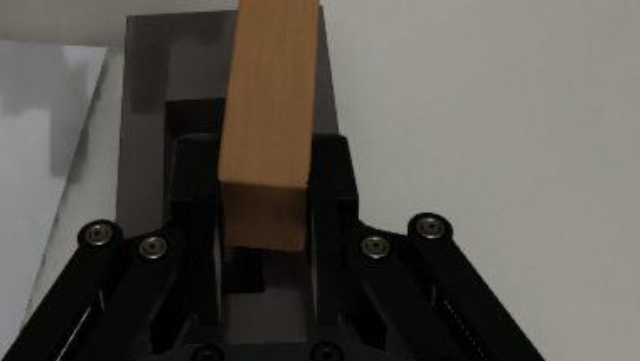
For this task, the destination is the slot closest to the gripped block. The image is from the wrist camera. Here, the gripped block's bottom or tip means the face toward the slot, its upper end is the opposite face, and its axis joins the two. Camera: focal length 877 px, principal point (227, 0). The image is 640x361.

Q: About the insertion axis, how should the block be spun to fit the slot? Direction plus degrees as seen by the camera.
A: CCW 8°
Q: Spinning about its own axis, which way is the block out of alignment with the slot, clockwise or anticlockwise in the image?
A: It's out clockwise.
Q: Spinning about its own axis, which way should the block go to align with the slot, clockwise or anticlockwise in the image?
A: It should go anticlockwise.
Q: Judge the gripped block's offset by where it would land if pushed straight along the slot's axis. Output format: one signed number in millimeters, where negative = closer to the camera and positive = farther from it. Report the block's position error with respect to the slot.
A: 0.8
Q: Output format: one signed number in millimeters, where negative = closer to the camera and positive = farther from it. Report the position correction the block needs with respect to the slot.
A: -0.8
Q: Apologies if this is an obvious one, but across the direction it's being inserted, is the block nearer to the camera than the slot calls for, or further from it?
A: further
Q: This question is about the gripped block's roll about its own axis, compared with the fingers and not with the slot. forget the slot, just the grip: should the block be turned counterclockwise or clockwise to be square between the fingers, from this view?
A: counterclockwise
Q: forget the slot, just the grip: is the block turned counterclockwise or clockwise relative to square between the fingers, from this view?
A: clockwise
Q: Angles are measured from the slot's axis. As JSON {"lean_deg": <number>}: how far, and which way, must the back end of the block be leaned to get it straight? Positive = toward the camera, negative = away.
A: {"lean_deg": -2}
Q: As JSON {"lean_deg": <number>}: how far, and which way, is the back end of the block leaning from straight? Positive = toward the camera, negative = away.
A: {"lean_deg": 2}
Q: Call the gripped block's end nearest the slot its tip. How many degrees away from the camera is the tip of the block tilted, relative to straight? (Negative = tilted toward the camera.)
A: 2°
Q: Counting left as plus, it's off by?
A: -14.0 mm
